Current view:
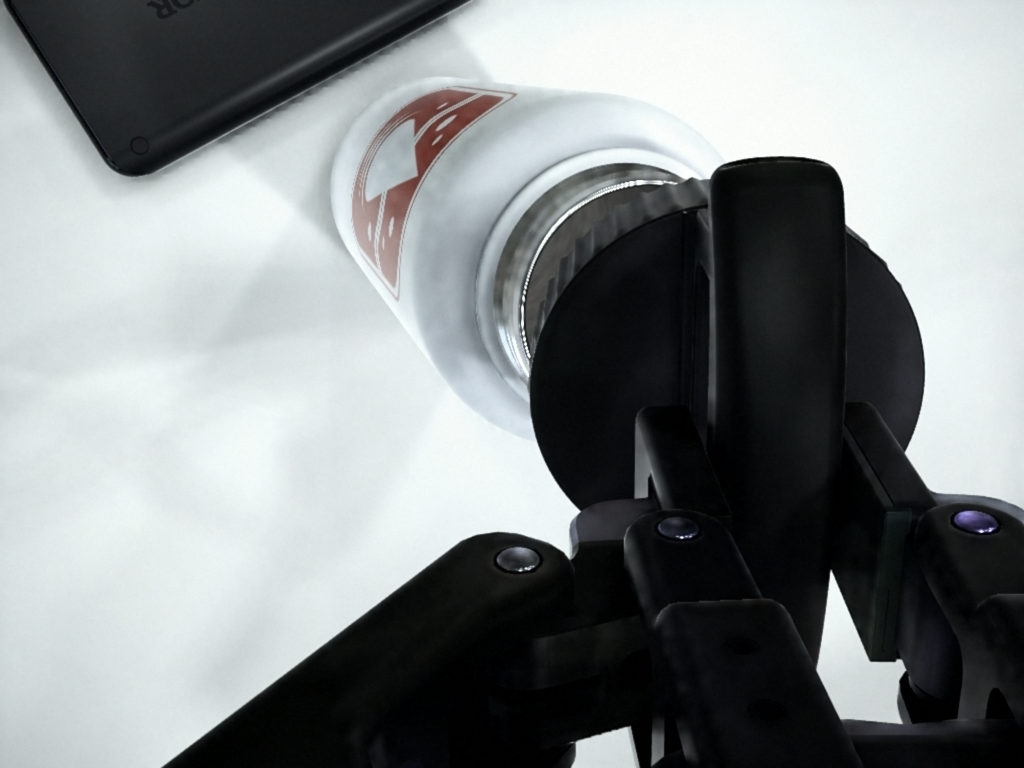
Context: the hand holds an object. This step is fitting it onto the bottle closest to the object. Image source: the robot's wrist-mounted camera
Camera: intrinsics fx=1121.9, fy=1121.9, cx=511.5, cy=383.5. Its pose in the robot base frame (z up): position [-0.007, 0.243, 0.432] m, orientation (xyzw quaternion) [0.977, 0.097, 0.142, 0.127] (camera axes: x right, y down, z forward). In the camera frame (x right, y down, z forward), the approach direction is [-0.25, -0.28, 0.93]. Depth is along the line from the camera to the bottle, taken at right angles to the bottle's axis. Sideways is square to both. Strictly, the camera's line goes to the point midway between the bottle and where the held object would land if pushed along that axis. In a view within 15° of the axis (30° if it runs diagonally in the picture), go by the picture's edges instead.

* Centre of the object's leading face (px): (709, 349)
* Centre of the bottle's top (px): (642, 308)
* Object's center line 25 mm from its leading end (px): (728, 402)
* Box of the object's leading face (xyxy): [532, 174, 888, 505]
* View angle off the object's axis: 23°
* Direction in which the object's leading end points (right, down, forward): [0.03, -0.39, 0.92]
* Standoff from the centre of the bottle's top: 36 mm
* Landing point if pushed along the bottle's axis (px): (641, 309)
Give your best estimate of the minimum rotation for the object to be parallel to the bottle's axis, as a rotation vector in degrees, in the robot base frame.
[-10, 14, 0]
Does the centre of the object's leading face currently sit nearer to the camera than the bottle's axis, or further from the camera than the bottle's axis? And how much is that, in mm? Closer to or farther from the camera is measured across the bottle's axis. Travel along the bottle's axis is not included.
0 mm
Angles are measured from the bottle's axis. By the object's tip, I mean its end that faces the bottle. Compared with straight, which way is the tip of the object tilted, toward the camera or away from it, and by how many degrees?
Away from the camera, 11°
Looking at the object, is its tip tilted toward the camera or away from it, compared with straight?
away
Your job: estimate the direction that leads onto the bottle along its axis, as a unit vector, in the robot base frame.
[0.00, 0.00, -1.00]
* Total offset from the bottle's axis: 0 mm
